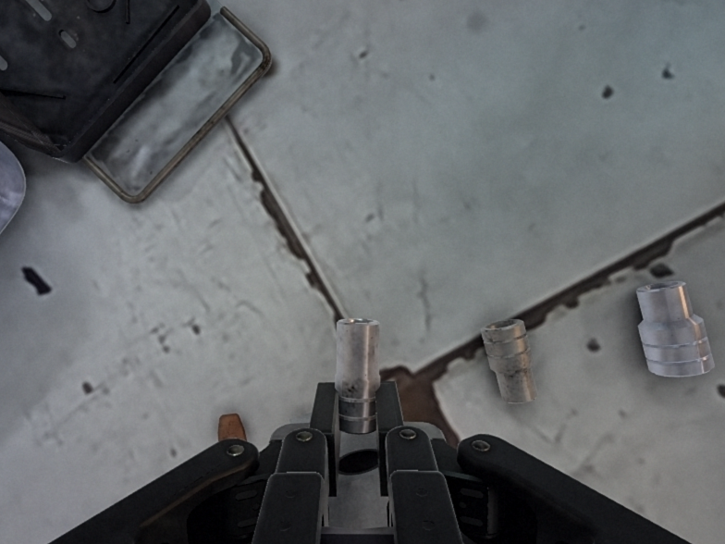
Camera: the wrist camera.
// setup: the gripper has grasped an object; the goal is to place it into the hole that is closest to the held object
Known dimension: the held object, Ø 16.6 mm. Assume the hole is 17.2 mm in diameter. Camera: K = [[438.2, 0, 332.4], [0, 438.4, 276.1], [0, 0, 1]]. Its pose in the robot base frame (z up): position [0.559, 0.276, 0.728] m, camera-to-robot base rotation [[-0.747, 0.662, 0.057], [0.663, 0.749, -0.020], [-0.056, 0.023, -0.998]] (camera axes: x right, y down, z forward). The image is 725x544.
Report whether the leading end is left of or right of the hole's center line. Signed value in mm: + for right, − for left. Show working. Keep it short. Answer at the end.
Leading end at (357, 426), hole at (359, 461)
Gap along the axis ≈ 13.4 mm
Pushed straight in, it lands at (364, 461)
Its miss has a component of 5.2 px right
Scale that way ≈ 2.7 px/mm
Offset = 5.2 / 2.7 = 1.9 mm
Final answer: 1.9
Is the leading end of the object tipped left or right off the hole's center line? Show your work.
Leading end at (357, 426)
30 mm back along its center line: (357, 345)
If it were straight, that would be at (339, 347)
The difference has a component of 18.6 px right
At about 2.72 px/mm, that's 18.6 / 2.72 = 6.8 mm
Its tail end leans asin(6.8 / 30) = 13° that way, so its leading end points left
Final answer: left
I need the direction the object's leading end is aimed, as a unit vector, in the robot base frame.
[0.67, 0.74, 0.00]
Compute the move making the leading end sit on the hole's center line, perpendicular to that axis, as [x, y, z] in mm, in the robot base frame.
[1.8, -1.0, -1.5]
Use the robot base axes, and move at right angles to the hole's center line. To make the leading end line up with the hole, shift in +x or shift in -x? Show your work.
Move right ≈ -1.9 mm, along [-0.87, 0.48, -0.09]
Move away from the camera ≈ 1.6 mm, along [0.08, -0.04, -1.00]
x: -1.9 × -0.87 + 1.6 × 0.08 = 1.8 mm
Final answer: +x
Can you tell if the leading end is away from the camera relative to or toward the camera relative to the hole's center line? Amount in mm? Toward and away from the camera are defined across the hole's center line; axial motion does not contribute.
toward, 1.6 mm
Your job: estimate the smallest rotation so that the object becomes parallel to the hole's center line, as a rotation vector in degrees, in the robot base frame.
[0, 0, 13]
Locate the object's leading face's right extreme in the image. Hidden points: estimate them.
(379, 426)
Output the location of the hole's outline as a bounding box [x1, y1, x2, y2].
[336, 450, 382, 472]
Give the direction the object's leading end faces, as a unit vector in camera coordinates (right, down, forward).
[-0.01, 1.00, 0.02]
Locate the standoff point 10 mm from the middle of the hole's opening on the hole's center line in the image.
(353, 435)
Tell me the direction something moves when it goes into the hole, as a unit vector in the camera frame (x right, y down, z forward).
[0.22, 0.98, 0.01]
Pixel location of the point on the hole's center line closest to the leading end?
(351, 426)
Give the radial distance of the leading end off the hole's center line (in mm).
2.5 mm
